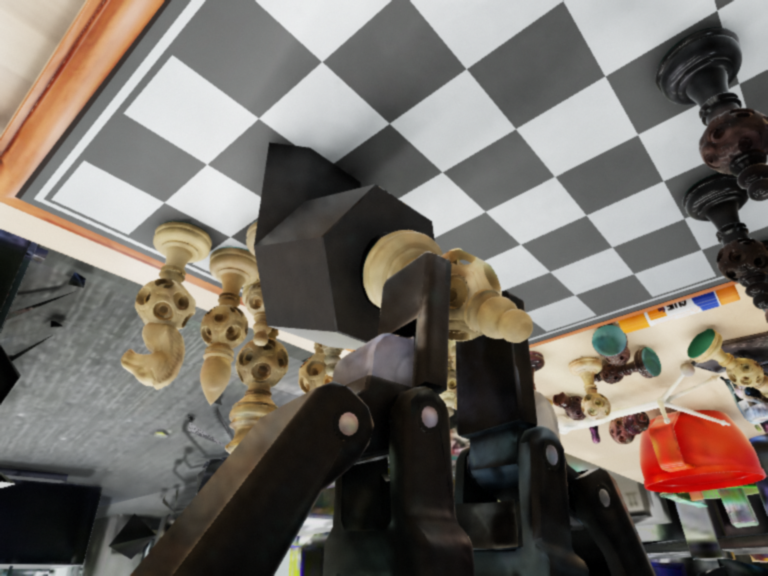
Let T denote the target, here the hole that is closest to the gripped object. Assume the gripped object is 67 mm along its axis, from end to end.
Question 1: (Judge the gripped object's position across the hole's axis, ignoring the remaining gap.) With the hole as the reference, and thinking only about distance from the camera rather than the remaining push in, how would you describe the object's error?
Closer to the camera than the target
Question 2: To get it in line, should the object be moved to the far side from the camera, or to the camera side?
To the far side from the camera, 4 mm.
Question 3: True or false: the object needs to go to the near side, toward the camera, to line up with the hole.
False
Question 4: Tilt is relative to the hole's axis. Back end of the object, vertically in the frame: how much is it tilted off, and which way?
12°, down
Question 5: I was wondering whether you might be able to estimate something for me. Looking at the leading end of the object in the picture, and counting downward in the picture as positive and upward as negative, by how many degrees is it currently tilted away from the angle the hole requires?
-12°
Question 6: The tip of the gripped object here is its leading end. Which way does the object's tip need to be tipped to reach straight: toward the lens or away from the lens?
Toward the lens, by 21°.
